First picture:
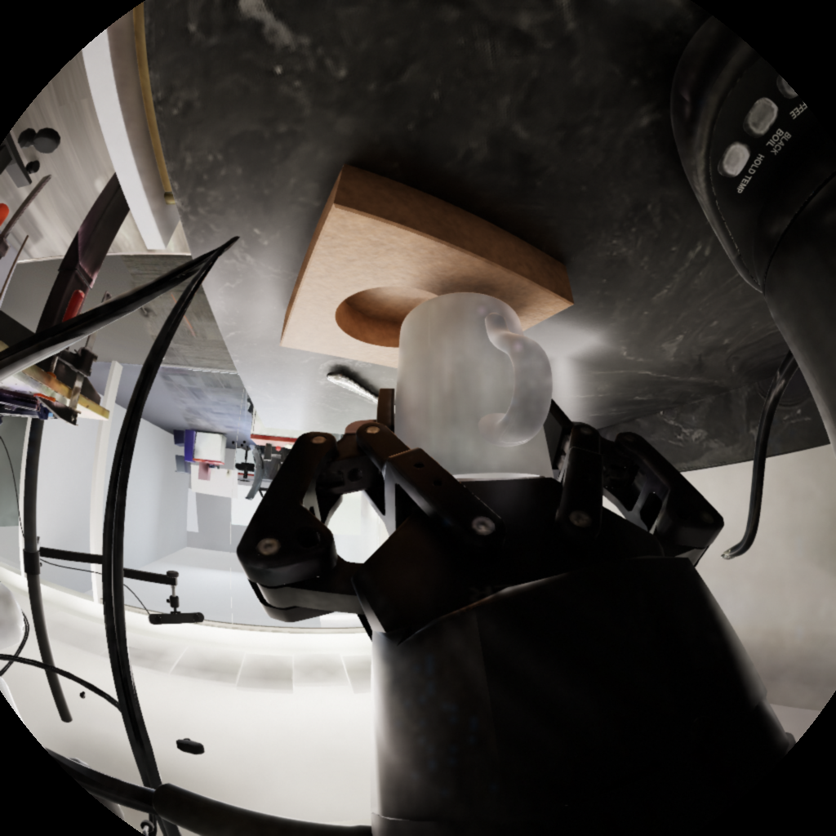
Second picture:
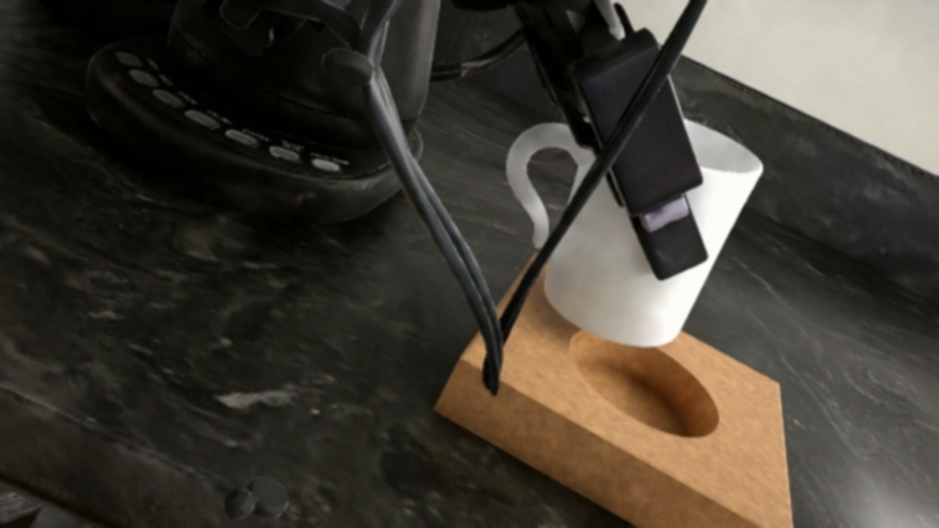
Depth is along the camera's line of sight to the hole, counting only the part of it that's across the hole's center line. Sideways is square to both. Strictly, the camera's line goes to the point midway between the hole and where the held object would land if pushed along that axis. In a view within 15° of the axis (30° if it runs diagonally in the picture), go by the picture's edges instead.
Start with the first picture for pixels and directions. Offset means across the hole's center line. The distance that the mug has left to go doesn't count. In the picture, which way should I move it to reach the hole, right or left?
left
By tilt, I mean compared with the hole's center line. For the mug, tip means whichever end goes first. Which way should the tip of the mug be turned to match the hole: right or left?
Right
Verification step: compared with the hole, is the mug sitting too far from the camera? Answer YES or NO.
NO
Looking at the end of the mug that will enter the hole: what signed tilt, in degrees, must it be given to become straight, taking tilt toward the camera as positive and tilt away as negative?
8°
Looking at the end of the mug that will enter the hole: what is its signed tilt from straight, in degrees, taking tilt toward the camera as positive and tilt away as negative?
-8°
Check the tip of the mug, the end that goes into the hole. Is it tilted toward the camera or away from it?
Away from it
